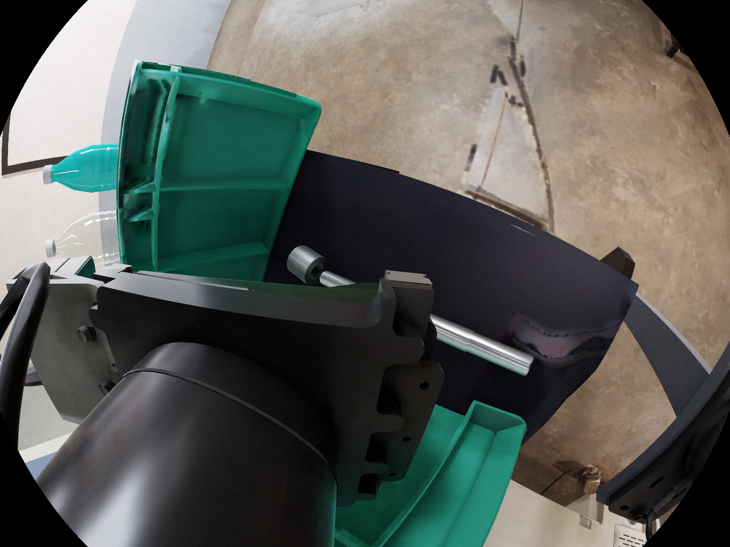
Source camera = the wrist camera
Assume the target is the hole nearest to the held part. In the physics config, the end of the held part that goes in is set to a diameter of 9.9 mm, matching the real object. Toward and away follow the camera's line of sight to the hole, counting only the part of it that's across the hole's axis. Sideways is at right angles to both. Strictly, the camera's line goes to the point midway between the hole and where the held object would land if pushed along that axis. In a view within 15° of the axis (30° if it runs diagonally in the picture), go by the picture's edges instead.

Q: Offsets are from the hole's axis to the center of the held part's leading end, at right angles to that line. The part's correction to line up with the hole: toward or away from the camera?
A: Toward
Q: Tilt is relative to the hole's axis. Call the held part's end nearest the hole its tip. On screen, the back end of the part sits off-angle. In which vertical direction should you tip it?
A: Down
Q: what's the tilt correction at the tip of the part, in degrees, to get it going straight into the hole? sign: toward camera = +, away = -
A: +12°
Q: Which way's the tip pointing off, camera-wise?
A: Away from the camera.
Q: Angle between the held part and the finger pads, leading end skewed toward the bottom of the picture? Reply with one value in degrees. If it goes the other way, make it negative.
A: 1
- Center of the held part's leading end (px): (324, 277)
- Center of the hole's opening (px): (317, 271)
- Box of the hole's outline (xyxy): [310, 264, 323, 279]
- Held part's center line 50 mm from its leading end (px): (380, 302)
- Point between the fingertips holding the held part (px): (362, 298)
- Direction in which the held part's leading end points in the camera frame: [-0.72, -0.27, 0.63]
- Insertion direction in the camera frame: [-0.75, -0.45, 0.48]
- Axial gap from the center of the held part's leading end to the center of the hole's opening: 6.8 mm
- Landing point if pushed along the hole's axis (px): (318, 272)
